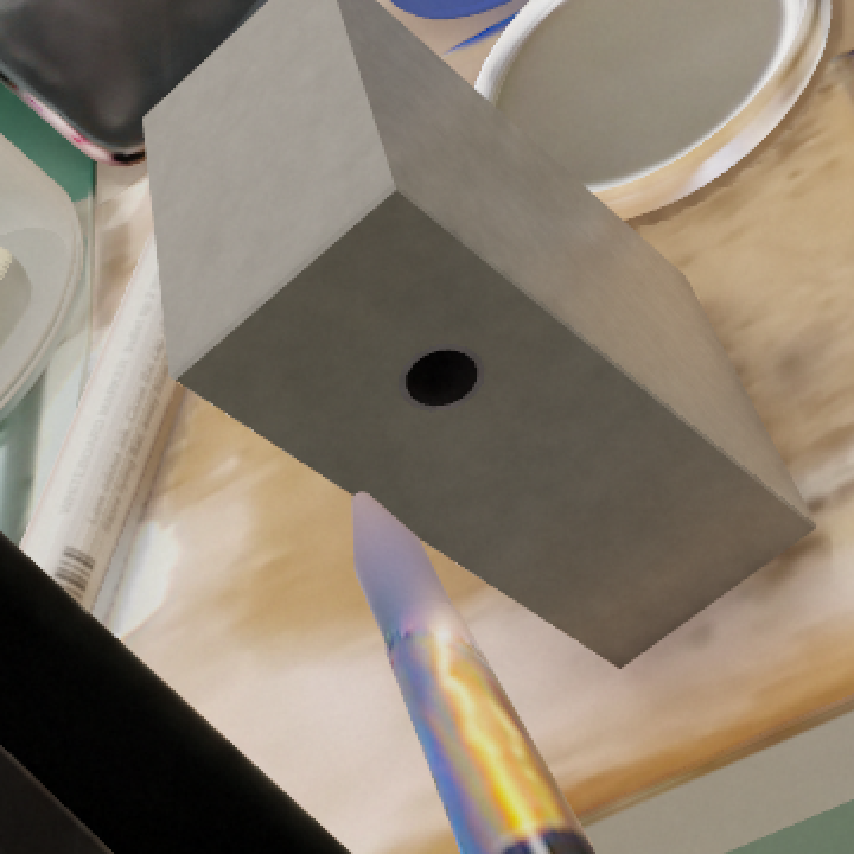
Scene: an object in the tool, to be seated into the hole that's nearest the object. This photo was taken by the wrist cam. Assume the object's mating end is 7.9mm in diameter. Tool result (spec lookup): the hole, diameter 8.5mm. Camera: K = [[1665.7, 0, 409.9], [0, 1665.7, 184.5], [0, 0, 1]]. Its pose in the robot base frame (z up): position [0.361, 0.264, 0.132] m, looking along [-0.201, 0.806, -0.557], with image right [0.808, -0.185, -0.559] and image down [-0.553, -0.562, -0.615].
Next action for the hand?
Swing the object's rear end 8 degrees left and 11 degrees away from the camera, pivoting on its leading end. Shift the object 12 mm right and 13 mm away from the camera. Then slide it straight in.
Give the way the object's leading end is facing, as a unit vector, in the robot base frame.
[-0.20, 0.97, -0.11]
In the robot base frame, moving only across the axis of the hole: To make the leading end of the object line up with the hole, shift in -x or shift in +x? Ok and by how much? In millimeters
5 mm +x
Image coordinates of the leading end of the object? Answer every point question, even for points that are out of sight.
[361, 500]
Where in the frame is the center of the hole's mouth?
[441, 378]
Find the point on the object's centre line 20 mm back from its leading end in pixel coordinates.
[419, 624]
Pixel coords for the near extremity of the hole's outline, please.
[435, 351]
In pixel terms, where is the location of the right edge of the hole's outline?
[477, 368]
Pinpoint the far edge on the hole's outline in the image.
[448, 404]
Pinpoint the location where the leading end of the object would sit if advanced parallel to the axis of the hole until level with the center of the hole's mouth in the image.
[320, 320]
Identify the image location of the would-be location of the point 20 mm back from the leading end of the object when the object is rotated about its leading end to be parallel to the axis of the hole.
[397, 663]
